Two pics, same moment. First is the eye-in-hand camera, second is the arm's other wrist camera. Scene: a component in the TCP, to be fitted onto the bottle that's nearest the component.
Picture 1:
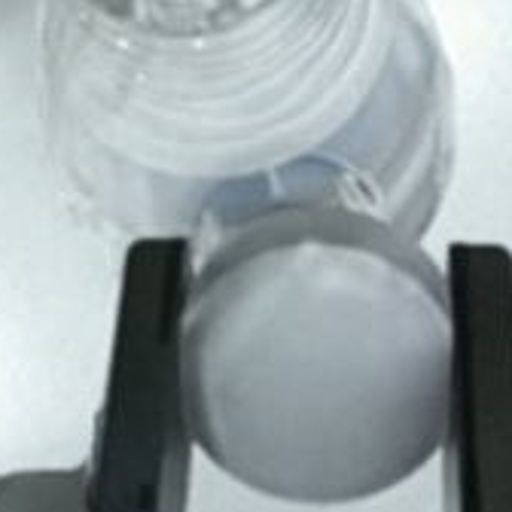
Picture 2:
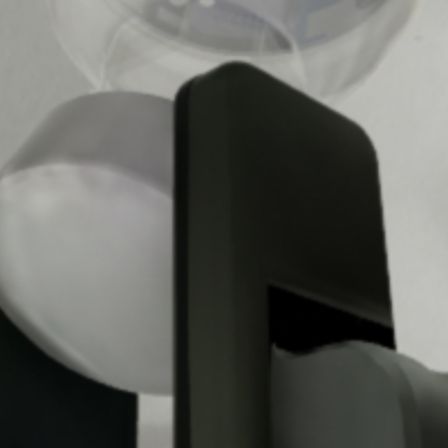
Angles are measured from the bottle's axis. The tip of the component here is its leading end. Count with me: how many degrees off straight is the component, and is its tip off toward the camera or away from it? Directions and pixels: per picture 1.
9 degrees, away from the camera.
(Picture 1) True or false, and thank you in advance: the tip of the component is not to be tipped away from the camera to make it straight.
True
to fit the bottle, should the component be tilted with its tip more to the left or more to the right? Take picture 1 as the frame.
left
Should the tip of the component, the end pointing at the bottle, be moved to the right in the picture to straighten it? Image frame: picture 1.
No
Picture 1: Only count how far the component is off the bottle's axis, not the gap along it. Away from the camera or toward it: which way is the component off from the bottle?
toward
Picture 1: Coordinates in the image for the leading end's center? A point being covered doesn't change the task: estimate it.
(320, 331)
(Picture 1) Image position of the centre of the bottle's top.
(299, 281)
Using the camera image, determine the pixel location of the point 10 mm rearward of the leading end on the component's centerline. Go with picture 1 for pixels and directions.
(316, 372)
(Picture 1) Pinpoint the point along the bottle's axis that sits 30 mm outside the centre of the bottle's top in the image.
(343, 425)
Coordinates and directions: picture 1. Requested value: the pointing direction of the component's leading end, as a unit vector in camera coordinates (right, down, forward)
[0.09, -0.37, 0.92]
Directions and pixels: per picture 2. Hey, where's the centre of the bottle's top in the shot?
(193, 128)
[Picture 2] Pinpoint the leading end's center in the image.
(156, 206)
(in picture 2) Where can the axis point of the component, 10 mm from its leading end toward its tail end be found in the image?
(117, 275)
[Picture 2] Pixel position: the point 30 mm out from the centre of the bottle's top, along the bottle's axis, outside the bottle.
(151, 325)
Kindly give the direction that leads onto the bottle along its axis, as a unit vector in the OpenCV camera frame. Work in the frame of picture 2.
[0.10, -0.53, 0.84]
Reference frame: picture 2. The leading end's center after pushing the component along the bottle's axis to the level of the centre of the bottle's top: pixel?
(178, 114)
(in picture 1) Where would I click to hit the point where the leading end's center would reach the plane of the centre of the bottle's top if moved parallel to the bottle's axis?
(298, 262)
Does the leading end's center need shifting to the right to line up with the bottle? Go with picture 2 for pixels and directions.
Yes
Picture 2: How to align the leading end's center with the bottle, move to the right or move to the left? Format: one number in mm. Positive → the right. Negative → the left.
2.0
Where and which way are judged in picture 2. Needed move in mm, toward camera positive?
-1.6 mm
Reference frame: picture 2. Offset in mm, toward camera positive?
1.6 mm
